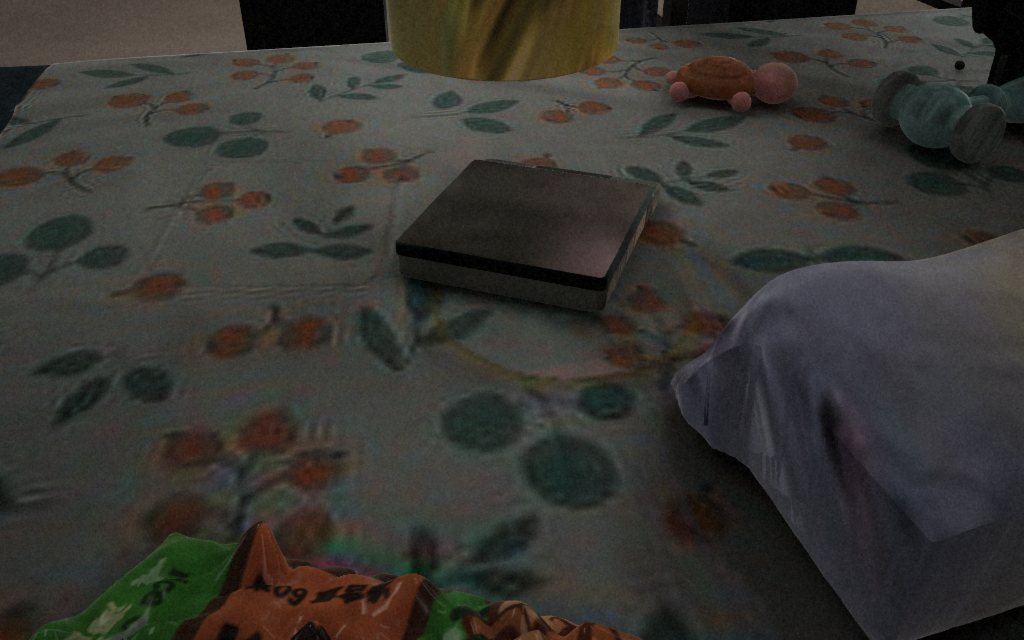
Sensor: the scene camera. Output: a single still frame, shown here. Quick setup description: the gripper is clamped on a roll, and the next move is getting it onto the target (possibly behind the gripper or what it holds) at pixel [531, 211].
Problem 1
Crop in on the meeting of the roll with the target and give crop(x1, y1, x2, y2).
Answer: crop(200, 0, 750, 550)
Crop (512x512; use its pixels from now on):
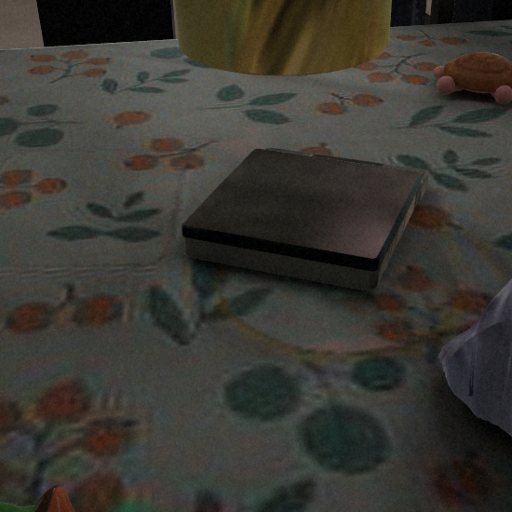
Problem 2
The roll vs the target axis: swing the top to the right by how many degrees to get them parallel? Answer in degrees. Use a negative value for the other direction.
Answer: 0
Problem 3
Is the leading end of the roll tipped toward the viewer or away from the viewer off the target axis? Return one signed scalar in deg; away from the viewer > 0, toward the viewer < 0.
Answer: 1
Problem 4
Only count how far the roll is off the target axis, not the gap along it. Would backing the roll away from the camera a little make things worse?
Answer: Yes
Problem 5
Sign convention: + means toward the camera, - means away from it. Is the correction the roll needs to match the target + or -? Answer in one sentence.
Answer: The correction is +.
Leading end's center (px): (283, 39)
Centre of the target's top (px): (308, 196)
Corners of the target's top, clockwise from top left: (254, 146), (423, 171), (378, 261), (178, 225)
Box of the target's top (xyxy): [178, 146, 423, 261]
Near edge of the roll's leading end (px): (282, 76)
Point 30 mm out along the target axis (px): (309, 141)
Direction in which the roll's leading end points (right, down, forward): [0.01, 0.82, 0.57]
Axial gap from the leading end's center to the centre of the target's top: 72.9 mm
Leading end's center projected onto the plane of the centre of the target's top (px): (284, 178)
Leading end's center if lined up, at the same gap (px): (310, 53)
